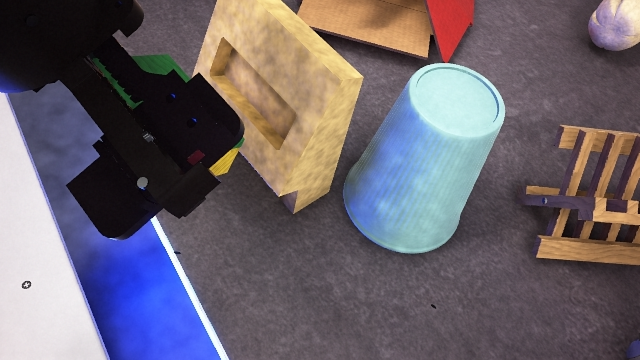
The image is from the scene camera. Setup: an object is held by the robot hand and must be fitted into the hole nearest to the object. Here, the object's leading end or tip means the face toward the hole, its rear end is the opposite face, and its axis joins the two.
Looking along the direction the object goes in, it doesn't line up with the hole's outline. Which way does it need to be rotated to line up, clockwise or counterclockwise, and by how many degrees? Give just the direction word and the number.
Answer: counterclockwise 2
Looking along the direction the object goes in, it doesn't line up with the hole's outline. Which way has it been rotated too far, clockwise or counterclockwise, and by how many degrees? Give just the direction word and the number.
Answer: clockwise 2
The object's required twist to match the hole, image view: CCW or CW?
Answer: CCW
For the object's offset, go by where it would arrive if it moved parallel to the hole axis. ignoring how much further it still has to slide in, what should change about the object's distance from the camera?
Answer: make it closer
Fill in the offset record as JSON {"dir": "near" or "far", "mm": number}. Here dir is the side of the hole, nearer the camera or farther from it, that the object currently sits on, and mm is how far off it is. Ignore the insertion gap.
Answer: {"dir": "far", "mm": 6.2}
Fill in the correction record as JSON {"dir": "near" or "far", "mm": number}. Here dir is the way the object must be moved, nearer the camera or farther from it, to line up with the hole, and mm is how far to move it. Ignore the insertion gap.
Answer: {"dir": "near", "mm": 6.2}
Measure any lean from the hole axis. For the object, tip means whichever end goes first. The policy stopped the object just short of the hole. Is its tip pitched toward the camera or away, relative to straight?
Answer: Its tip is pitched away from the camera.
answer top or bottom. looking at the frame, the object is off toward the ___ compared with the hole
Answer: bottom
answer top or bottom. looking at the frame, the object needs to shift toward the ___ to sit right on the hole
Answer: top
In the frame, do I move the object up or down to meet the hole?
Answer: up
